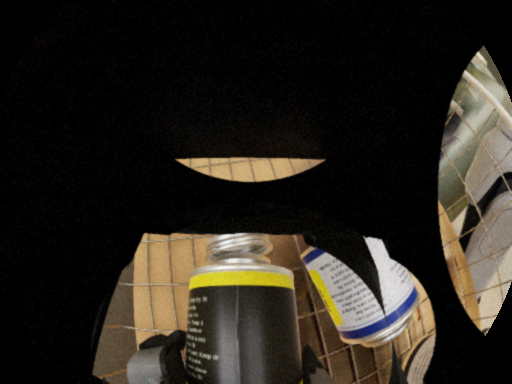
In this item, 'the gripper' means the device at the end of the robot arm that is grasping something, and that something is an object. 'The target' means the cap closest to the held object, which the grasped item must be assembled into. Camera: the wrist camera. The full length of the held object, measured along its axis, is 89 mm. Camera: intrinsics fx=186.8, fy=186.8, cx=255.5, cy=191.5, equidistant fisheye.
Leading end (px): (241, 263)
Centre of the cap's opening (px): (239, 255)
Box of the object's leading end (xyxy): [212, 252, 270, 271]
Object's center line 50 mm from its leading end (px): (242, 336)
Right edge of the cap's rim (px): (269, 249)
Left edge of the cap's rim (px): (208, 260)
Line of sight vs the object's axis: 71°
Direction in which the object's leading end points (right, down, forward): [-0.04, -0.75, 0.66]
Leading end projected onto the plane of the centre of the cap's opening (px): (239, 255)
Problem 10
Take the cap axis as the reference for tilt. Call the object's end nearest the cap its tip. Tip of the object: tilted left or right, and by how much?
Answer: Right by 11°
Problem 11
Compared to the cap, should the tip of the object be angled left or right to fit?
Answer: Left.
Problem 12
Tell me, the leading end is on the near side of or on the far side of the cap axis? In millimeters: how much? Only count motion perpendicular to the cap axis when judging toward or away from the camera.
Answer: Hard to tell from this view: probably between 5.0 mm to the near side and 8.0 mm to the far side. A closer look or another angle would help.
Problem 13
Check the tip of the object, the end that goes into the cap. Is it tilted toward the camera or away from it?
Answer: Away from it
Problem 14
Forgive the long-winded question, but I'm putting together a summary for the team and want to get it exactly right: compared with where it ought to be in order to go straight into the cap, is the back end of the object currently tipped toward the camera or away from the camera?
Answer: Toward
